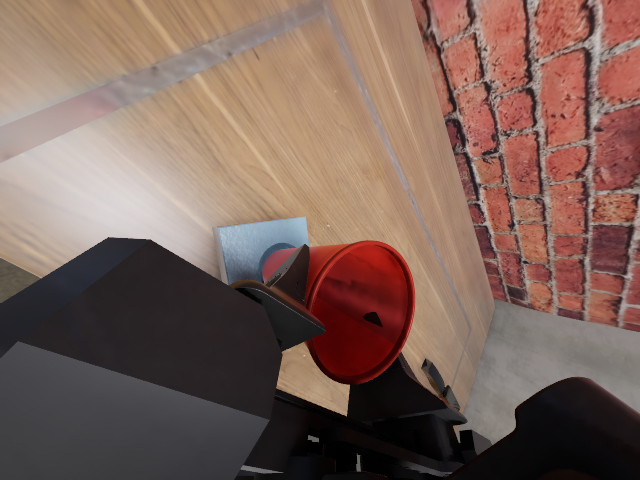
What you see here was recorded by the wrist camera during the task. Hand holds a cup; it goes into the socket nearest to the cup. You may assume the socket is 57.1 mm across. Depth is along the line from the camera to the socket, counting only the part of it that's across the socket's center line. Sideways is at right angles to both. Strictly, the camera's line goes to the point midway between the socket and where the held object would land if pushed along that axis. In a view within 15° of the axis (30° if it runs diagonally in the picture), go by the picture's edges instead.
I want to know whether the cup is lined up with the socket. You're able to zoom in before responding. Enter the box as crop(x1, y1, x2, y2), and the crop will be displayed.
crop(210, 160, 440, 390)
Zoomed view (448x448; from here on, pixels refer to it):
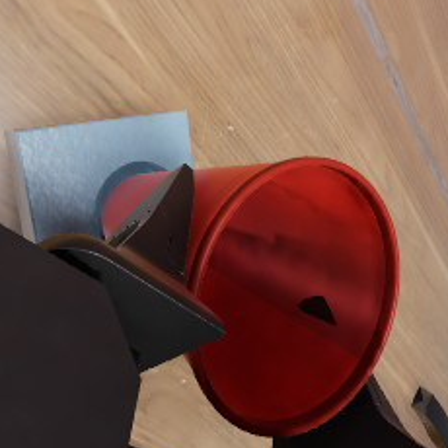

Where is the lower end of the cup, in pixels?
(146, 216)

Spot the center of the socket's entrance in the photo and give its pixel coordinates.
(140, 207)

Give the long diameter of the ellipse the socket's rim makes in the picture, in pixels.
96 px

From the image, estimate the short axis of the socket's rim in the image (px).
84 px

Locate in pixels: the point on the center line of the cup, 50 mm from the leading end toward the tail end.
(181, 232)

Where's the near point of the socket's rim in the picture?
(98, 190)

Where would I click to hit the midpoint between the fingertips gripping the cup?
(244, 228)

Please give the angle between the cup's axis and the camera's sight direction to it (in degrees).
21 degrees

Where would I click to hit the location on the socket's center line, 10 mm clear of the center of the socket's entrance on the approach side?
(148, 210)

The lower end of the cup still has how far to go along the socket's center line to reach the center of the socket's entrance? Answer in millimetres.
Hard to tell at this size: probably 3 to 28 mm. A closer look would help.

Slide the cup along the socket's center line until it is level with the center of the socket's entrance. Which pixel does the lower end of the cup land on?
(138, 213)

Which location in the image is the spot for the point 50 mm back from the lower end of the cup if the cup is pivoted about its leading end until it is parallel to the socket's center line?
(192, 236)

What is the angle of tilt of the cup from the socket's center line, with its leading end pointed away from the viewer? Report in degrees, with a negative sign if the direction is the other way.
+7

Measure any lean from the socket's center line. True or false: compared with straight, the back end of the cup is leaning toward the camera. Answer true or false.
true
